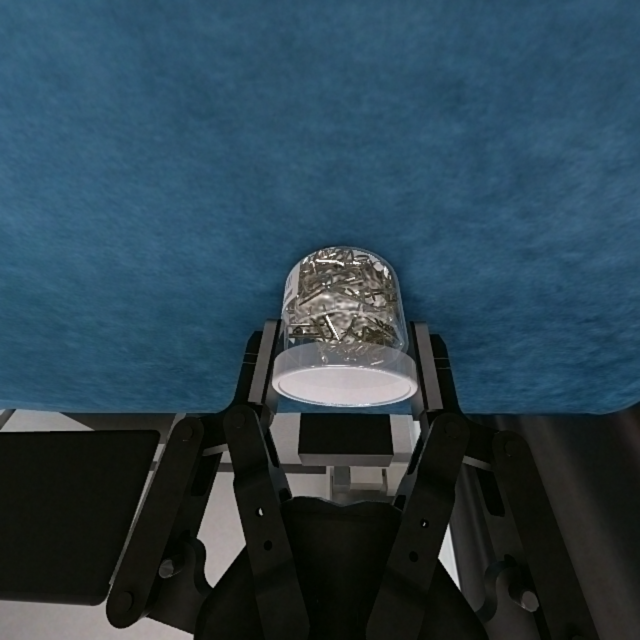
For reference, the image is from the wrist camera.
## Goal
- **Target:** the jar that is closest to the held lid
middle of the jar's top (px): (342, 347)
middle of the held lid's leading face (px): (343, 369)
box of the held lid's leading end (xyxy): [274, 340, 415, 388]
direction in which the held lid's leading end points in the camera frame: [0.05, -0.88, 0.47]
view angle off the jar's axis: 57°
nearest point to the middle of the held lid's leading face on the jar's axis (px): (342, 365)
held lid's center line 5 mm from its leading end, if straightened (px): (343, 380)

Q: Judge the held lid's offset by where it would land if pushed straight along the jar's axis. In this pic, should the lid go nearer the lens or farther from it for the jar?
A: Nearer

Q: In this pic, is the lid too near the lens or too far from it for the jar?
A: Too far

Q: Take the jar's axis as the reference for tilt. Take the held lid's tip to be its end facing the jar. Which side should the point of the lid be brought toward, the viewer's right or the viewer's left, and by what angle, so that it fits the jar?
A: The viewer's left, 2°

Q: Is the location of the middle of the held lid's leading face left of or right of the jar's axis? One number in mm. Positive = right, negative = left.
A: 0.4

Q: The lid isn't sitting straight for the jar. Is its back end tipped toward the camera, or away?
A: Away

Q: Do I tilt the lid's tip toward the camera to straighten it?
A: No.
